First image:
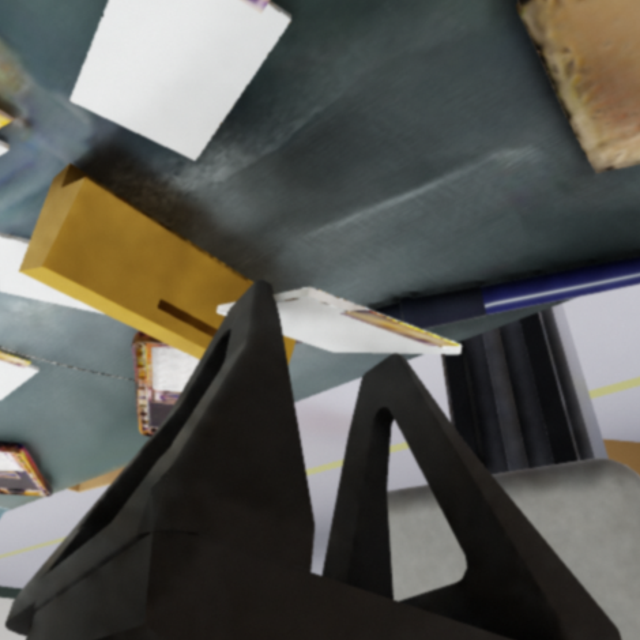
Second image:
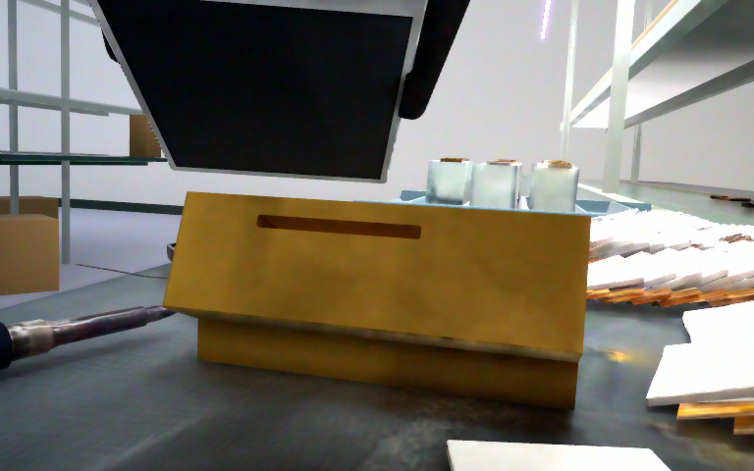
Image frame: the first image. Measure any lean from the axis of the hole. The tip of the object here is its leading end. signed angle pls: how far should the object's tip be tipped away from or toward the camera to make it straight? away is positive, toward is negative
-18°
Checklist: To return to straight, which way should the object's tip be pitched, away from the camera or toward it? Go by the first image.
The tip should be pitched 18° toward the camera.
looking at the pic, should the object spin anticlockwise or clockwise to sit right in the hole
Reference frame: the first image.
clockwise
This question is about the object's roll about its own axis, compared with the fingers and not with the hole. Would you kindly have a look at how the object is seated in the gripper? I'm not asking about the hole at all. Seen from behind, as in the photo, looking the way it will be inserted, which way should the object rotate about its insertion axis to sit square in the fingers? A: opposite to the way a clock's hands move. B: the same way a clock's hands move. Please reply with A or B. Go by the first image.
B
